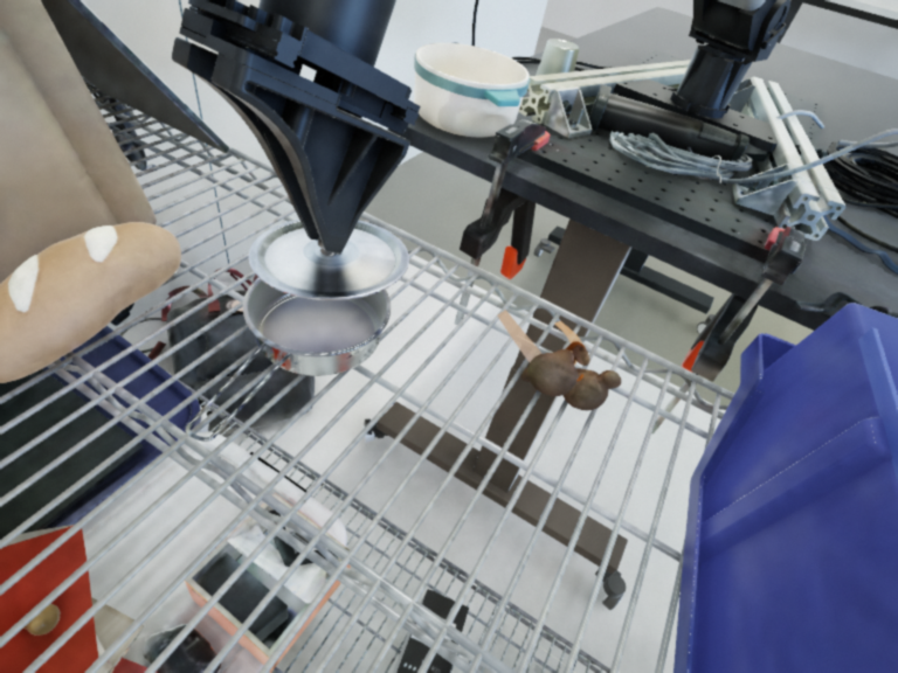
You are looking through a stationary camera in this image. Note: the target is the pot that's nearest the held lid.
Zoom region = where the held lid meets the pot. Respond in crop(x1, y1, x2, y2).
crop(160, 120, 480, 440)
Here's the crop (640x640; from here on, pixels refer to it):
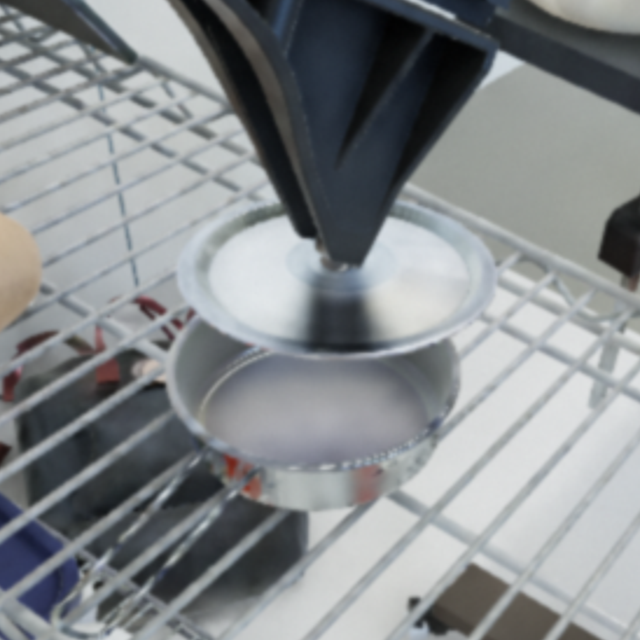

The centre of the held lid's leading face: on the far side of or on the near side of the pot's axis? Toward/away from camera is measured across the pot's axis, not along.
Far side

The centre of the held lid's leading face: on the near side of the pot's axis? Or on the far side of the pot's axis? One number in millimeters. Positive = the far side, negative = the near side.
2.8

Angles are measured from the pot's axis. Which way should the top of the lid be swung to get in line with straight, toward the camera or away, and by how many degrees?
Toward the camera, 6°

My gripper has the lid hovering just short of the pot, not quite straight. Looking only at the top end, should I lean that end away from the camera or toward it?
Toward the camera.

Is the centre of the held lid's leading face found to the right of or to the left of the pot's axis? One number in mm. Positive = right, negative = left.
8.3

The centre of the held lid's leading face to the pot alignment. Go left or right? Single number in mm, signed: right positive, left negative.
-8.3

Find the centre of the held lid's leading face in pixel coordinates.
[342, 274]

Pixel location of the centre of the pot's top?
[318, 362]

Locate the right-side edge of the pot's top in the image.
[461, 362]

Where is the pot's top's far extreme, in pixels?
[318, 274]

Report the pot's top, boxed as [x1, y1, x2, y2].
[165, 274, 461, 468]

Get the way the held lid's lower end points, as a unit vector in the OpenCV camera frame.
[-0.13, 0.76, 0.64]

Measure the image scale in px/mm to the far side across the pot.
2.0

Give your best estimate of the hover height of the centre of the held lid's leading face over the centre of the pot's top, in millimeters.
35.7 mm

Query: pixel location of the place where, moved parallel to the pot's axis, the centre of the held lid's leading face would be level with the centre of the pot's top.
[342, 357]
